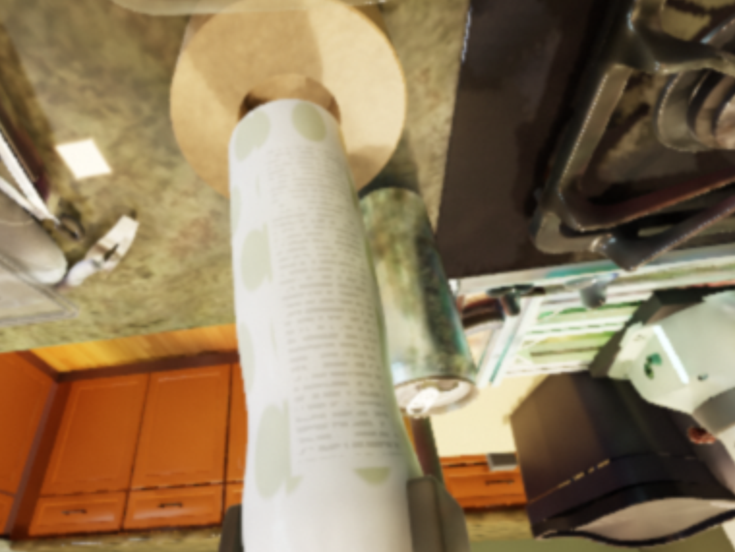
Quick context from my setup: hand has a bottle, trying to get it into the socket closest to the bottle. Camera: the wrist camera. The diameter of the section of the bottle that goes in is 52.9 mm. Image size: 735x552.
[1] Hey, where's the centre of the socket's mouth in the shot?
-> (289, 126)
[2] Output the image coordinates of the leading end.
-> (286, 148)
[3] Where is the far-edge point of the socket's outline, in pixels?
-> (290, 169)
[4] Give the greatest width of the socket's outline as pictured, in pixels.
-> 104 px
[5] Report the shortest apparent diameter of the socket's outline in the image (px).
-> 95 px
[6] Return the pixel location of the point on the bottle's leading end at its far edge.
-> (288, 189)
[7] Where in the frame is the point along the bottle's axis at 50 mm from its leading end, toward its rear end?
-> (297, 233)
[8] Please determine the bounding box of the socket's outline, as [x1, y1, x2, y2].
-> [237, 74, 341, 169]
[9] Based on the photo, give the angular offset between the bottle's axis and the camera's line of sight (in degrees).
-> 40 deg
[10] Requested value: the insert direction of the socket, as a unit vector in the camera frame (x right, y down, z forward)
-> [-0.03, -0.80, 0.59]
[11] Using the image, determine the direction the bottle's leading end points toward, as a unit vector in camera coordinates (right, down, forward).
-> [-0.09, -0.85, 0.52]
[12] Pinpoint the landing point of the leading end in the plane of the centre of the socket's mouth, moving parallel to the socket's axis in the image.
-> (285, 113)
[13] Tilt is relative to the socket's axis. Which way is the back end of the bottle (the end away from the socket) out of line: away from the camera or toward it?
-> Away from the camera
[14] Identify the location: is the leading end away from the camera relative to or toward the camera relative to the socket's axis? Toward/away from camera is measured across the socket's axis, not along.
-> toward
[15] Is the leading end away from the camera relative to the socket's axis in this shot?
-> no
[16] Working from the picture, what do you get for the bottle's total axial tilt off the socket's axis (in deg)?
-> 6 deg
